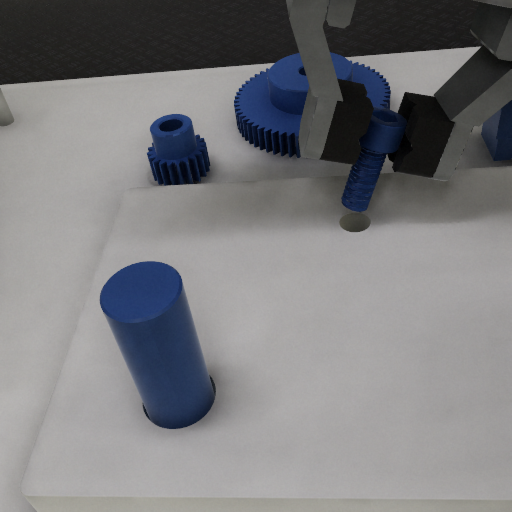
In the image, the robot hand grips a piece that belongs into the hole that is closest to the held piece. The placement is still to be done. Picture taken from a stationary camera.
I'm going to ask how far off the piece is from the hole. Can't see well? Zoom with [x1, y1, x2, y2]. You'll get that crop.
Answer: [280, 100, 430, 250]
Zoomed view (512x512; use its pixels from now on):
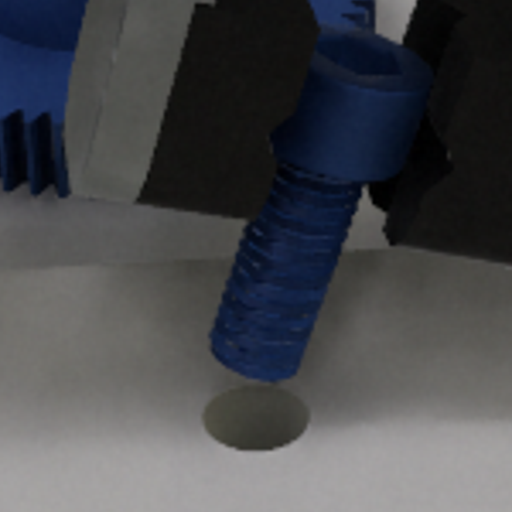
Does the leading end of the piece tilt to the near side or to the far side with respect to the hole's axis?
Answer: near side
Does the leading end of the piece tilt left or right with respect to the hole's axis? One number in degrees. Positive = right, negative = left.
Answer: -17
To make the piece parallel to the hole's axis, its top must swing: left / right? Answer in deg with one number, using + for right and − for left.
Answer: -17
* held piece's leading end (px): (253, 354)
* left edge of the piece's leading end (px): (205, 343)
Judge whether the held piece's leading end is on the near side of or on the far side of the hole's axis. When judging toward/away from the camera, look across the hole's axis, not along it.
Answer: far side
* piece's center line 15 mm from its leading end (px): (306, 199)
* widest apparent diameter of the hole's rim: 104 px
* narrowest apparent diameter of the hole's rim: 67 px
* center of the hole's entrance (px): (256, 415)
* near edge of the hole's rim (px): (256, 450)
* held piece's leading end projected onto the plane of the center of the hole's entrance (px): (253, 396)
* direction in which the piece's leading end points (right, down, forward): [-0.19, 0.79, 0.58]
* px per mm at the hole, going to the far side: 7.6
